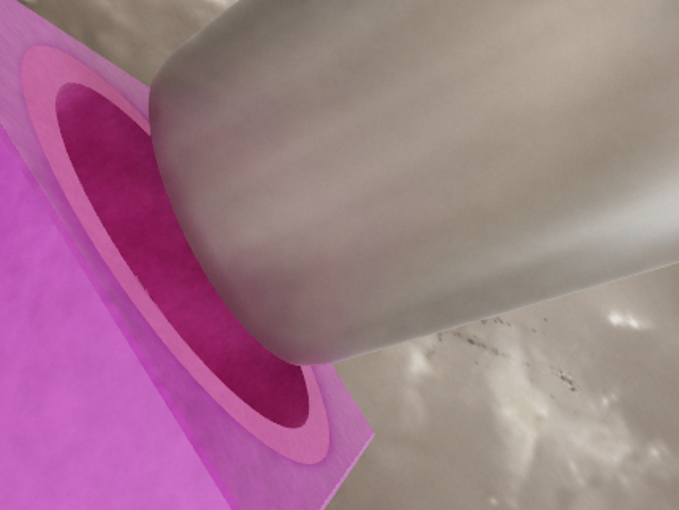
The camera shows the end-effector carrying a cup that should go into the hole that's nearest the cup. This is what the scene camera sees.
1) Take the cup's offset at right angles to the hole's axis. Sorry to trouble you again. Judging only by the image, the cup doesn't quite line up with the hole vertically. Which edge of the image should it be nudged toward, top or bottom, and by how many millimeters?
Bottom, 1 mm
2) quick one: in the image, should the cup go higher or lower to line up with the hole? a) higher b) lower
b
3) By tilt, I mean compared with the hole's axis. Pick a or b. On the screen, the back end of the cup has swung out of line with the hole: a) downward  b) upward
a
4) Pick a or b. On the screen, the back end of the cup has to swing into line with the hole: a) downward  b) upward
b
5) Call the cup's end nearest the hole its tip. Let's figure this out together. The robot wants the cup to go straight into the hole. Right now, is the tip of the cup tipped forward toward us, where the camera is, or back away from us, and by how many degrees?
Back away from us, 11 degrees.
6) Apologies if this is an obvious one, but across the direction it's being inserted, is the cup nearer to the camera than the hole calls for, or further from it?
further
